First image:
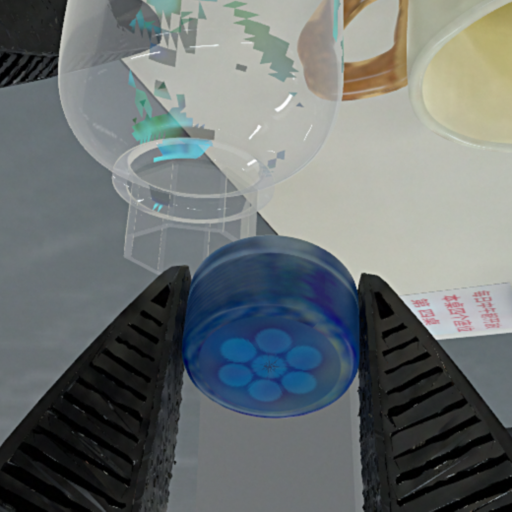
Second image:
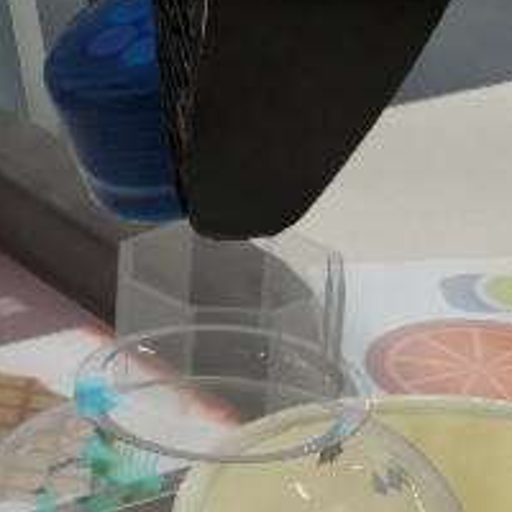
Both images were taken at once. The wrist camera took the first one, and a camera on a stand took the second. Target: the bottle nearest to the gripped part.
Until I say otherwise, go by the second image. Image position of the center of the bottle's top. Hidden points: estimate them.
(231,265)
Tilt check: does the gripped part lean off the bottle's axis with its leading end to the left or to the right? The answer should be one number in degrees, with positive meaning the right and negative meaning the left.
+24
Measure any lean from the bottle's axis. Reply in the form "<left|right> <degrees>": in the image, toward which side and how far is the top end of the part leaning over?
left 24
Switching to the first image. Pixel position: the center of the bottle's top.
(187,253)
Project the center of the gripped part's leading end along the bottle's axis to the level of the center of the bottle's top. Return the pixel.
(274,261)
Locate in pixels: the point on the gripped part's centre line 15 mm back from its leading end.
(269,359)
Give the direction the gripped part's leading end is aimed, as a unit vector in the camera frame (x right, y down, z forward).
[0.09, -0.62, 0.78]
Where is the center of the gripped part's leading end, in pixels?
(273,298)
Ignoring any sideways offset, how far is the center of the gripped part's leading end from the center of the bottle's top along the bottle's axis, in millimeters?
8 mm
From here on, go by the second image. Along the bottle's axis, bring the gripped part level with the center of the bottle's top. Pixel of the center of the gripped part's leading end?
(219,204)
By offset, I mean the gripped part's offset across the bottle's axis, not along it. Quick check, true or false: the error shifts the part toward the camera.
False
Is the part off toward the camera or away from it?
away
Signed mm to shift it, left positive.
-2 mm
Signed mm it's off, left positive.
2 mm
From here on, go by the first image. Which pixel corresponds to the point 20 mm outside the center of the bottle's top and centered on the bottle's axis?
(179,356)
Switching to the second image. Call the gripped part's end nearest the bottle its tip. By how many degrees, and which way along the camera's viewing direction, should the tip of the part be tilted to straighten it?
8° toward the camera
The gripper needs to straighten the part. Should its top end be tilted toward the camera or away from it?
away
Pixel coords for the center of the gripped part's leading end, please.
(223,142)
